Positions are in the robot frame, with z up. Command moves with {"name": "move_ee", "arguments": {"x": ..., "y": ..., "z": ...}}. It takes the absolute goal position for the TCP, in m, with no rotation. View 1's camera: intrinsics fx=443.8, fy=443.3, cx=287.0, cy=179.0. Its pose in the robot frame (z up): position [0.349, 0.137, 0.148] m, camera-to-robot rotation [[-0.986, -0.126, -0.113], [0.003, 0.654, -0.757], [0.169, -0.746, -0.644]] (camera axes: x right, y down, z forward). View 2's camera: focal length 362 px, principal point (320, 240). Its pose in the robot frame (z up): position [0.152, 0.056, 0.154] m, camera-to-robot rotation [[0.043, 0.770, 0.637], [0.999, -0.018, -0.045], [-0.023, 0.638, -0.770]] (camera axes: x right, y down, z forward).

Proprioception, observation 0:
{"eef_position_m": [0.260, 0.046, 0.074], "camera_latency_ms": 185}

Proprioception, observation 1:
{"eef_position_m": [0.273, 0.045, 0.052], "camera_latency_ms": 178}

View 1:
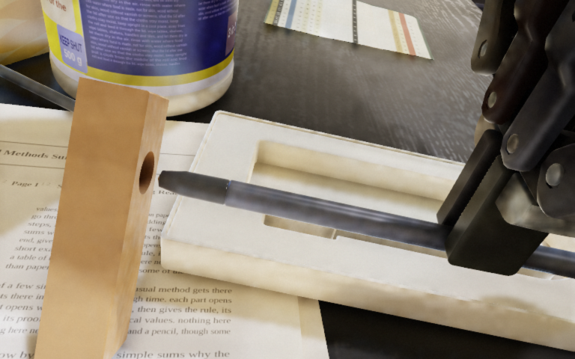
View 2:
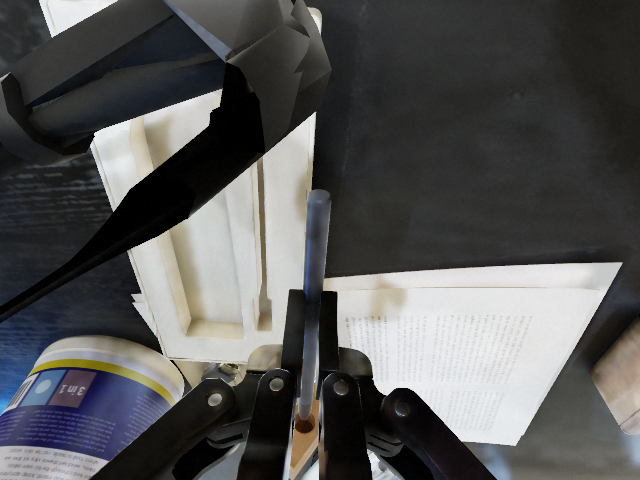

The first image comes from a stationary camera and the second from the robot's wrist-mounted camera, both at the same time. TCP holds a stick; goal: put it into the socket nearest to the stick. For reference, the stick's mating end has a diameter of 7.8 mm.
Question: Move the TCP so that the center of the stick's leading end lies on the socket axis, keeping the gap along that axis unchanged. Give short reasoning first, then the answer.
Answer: Now at [0.273, 0.045, 0.052]
Move by [0.000, 0.000, 0.002]
x: 0.273 + 0.000 = 0.273
y: 0.045 + 0.000 = 0.045
z: 0.052 + 0.002 = 0.054
So: {"name": "move_ee", "arguments": {"x": 0.273, "y": 0.045, "z": 0.054}}
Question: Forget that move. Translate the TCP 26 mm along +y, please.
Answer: {"name": "move_ee", "arguments": {"x": 0.273, "y": 0.071, "z": 0.052}}
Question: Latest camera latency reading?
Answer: 178 ms
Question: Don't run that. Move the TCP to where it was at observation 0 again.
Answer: {"name": "move_ee", "arguments": {"x": 0.260, "y": 0.046, "z": 0.074}}
